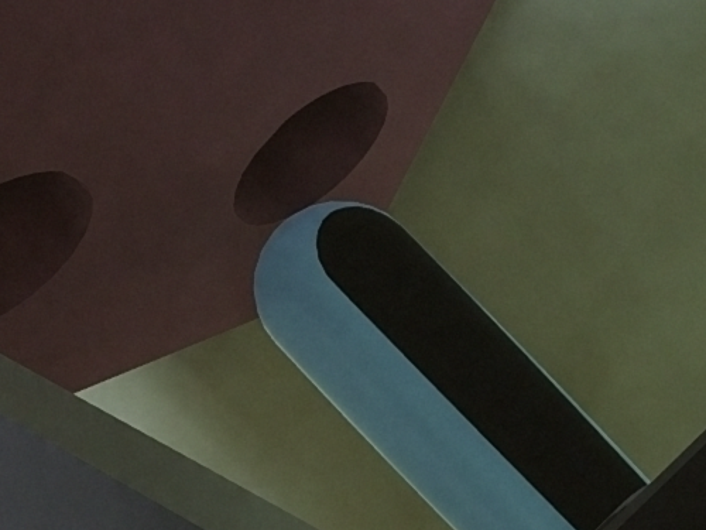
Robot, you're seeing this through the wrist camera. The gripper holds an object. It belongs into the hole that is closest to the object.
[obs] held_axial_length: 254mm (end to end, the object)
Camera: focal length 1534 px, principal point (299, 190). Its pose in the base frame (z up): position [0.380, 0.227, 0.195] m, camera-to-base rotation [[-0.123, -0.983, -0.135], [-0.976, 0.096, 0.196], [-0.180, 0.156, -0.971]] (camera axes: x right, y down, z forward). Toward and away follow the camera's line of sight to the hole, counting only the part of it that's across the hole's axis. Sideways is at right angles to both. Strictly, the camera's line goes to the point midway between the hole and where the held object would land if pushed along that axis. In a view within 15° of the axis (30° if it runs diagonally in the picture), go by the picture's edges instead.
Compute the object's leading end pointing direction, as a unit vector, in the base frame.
[0.72, 0.64, -0.27]
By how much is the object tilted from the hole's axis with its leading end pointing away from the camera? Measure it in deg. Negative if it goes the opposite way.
-8
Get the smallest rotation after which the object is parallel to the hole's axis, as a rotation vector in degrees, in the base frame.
[-5, 6, 3]
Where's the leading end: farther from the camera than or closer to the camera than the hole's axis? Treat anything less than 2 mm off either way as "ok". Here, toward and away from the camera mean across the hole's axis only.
Closer
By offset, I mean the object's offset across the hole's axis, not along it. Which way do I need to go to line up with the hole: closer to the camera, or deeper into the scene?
Deeper into the scene.
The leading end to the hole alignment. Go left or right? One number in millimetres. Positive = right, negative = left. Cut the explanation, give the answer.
6.0
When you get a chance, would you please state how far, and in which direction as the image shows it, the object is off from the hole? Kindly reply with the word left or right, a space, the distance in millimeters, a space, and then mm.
left 6.0 mm
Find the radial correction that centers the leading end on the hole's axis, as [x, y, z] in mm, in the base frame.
[1.0, -5.1, -6.5]
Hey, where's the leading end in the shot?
(284, 226)
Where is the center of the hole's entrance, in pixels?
(312, 155)
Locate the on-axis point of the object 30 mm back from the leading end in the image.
(538, 495)
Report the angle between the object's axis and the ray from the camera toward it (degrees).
74°
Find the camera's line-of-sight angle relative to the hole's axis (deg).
64°
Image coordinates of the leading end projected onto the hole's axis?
(354, 196)
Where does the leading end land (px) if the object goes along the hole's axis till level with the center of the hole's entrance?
(242, 182)
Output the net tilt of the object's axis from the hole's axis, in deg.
8°
